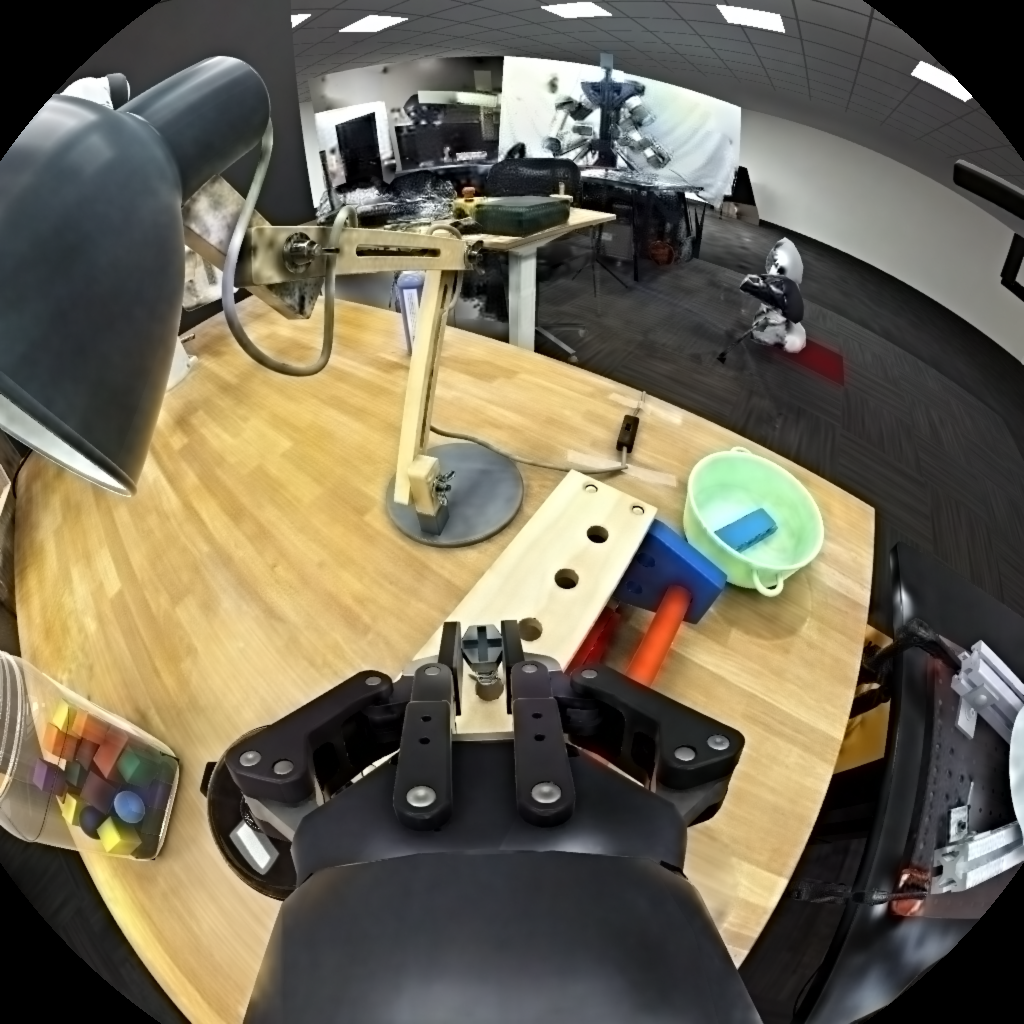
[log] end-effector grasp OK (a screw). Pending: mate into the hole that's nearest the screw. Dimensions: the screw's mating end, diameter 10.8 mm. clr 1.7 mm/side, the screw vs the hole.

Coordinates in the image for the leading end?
(487, 679)
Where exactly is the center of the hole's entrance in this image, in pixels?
(489, 687)
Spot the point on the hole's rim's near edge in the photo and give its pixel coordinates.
(491, 700)
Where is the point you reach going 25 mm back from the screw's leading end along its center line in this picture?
(485, 664)
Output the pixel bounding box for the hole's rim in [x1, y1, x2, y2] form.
[475, 674, 503, 700]
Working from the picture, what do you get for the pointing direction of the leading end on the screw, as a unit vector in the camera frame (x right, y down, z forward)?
[-0.01, 0.63, 0.78]
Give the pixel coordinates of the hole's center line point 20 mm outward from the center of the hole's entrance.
(486, 675)
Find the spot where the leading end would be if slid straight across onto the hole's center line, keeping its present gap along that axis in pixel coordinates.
(488, 685)
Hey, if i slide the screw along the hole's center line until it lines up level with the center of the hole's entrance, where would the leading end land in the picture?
(488, 681)
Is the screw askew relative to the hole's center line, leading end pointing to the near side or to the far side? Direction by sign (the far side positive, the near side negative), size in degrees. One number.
1
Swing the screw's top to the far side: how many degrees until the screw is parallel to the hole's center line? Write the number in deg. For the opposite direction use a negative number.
1
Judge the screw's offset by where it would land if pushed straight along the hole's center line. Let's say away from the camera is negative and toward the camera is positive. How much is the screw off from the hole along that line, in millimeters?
-3.5 mm
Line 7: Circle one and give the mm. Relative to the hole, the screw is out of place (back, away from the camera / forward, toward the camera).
Back, away from the camera, 3.5 mm
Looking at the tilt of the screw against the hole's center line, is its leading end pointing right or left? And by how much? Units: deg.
1 degree left
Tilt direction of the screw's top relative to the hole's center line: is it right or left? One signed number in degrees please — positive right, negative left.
1
